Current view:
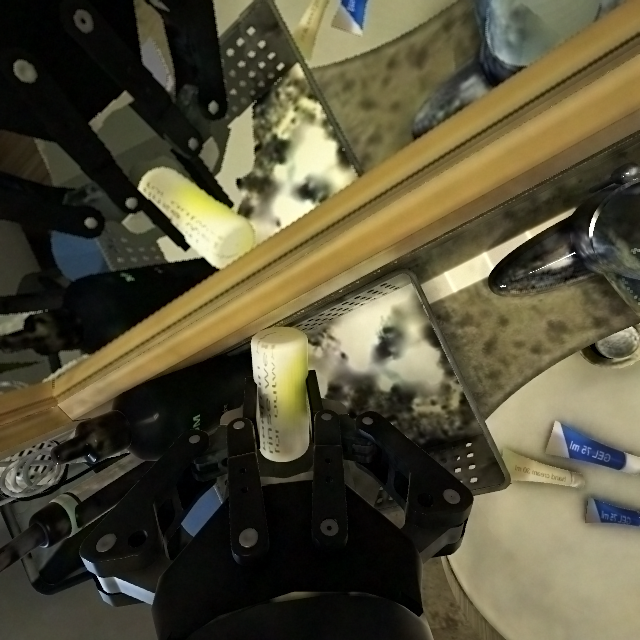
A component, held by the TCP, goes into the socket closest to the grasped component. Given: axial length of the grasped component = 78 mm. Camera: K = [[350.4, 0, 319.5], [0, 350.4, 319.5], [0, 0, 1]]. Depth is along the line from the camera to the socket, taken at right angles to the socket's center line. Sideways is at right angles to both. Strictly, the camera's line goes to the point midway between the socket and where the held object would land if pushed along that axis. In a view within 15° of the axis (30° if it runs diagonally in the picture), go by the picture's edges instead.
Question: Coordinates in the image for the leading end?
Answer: (284, 447)
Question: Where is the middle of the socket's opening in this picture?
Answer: (294, 462)
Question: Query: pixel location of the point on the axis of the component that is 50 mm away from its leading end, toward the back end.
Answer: (280, 378)
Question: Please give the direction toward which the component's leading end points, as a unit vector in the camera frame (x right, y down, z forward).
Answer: [0.02, 0.93, 0.36]
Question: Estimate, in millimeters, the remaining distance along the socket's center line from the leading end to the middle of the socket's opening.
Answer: 14.7 mm
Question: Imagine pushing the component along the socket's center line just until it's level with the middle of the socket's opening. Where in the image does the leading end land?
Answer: (295, 464)
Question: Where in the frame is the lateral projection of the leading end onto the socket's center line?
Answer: (284, 445)
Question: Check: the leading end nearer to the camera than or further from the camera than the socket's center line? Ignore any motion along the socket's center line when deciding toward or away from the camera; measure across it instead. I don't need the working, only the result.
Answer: nearer
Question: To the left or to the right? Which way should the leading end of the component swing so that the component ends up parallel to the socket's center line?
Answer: right
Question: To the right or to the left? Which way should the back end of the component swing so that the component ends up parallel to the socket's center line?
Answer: left
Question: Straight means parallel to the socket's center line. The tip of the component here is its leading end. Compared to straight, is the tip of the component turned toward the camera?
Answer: No
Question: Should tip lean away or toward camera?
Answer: toward
